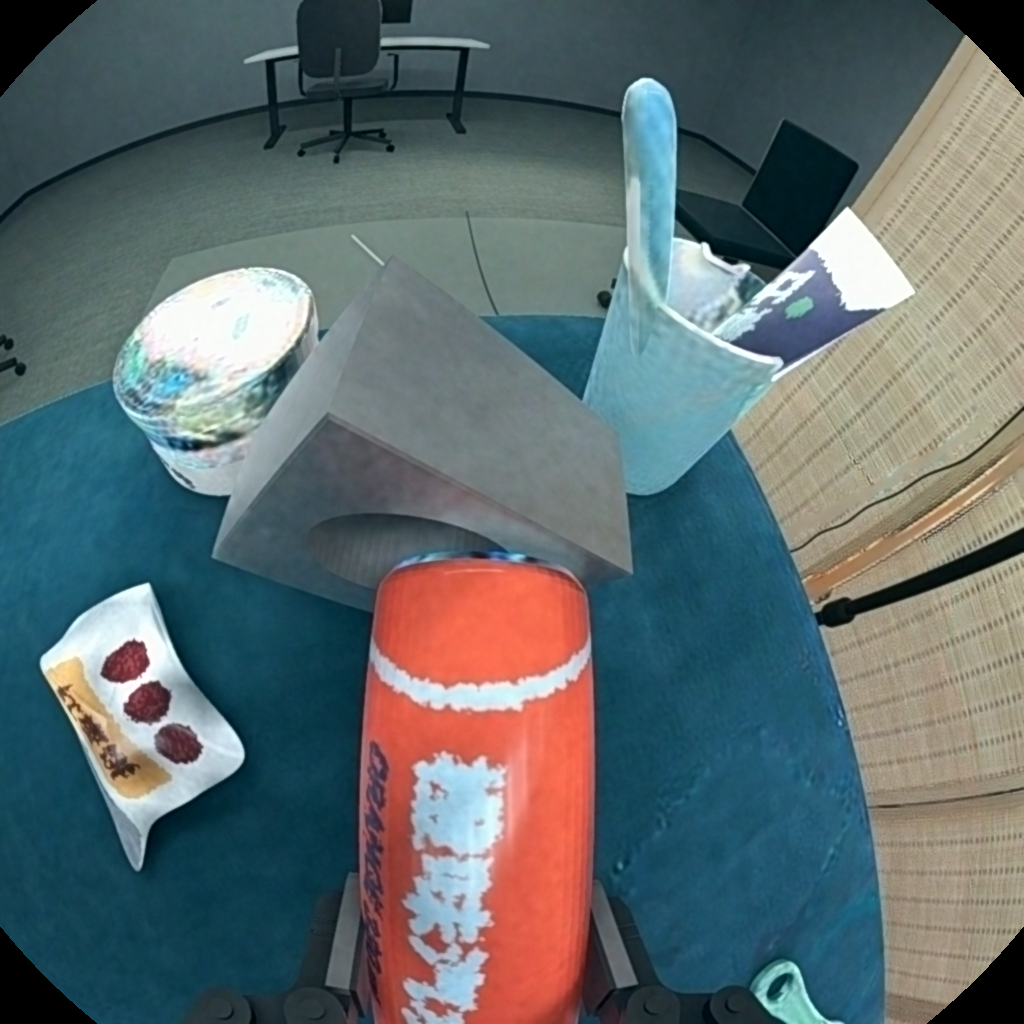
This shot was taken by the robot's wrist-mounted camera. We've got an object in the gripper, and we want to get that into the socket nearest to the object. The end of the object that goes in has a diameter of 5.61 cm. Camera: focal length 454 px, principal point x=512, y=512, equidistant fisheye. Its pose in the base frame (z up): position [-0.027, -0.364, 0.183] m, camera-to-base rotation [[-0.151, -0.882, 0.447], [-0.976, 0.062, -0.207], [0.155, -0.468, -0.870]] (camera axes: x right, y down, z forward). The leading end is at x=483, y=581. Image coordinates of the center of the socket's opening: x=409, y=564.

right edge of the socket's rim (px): x=515, y=575
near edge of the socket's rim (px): x=404, y=514
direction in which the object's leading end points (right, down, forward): [0.02, -0.91, 0.41]
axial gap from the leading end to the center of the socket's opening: 2.4 mm
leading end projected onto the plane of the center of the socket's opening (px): x=483, y=572

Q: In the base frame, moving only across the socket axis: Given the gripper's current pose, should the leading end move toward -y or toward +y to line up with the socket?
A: +y

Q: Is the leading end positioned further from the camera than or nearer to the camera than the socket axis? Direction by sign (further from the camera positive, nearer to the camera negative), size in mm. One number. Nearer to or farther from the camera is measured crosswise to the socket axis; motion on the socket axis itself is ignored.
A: 0.2

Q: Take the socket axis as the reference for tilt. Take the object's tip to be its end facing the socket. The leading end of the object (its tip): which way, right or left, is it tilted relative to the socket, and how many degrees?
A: Left, 2.0°

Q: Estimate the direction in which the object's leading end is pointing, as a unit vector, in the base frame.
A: [0.98, -0.16, 0.07]

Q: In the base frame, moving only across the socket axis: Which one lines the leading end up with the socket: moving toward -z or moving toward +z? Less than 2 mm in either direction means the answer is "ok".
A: ok

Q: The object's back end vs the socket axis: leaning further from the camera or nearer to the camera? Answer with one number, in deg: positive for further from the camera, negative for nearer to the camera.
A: 4.1

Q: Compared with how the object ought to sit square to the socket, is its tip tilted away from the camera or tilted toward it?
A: Toward it

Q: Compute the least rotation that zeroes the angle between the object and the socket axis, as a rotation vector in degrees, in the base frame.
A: [1, 4, -2]

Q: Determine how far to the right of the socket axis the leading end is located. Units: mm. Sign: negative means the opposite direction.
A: 19.9

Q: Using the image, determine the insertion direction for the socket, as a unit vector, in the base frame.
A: [0.98, -0.19, 0.00]
